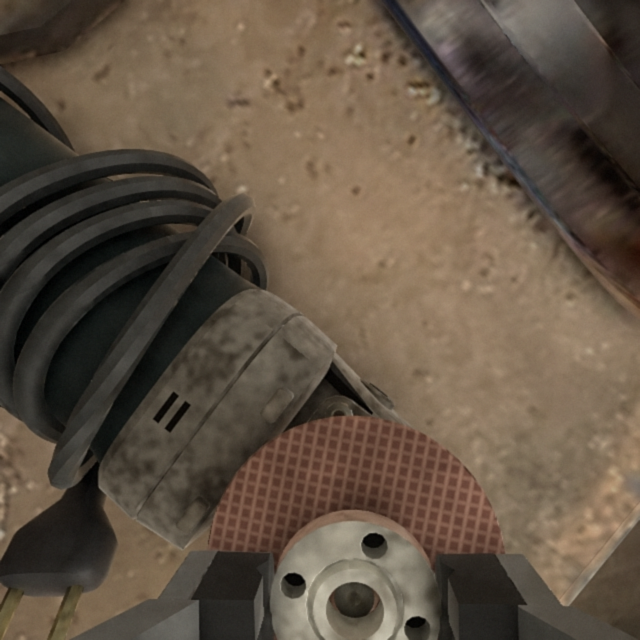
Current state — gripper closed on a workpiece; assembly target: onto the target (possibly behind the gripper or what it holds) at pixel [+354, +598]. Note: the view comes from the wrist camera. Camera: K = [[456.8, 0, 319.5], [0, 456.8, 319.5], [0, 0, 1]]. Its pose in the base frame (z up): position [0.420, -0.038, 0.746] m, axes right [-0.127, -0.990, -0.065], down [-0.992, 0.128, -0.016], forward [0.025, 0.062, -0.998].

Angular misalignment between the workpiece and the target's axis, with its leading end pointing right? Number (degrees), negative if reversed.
0
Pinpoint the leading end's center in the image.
(354, 590)
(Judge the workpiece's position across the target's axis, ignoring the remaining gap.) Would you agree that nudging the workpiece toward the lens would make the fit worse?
Yes
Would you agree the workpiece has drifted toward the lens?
Yes
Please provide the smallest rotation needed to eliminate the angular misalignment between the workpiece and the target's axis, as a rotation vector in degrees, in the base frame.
[0, 0, 0]
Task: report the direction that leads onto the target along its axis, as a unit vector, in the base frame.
[0.00, 0.00, -1.00]
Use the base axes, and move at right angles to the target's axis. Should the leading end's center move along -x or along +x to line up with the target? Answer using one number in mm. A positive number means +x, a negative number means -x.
-2.1
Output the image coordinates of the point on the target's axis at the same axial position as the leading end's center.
(354, 602)
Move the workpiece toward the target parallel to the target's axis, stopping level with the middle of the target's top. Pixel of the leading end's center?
(354, 586)
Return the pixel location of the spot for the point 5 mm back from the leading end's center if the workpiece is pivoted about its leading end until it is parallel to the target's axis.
(354, 607)
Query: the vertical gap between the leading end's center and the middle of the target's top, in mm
1.4 mm
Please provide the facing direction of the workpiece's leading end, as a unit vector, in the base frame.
[0.01, 0.00, -1.00]
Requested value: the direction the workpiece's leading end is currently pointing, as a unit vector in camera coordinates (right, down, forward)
[0.06, 0.01, 1.00]
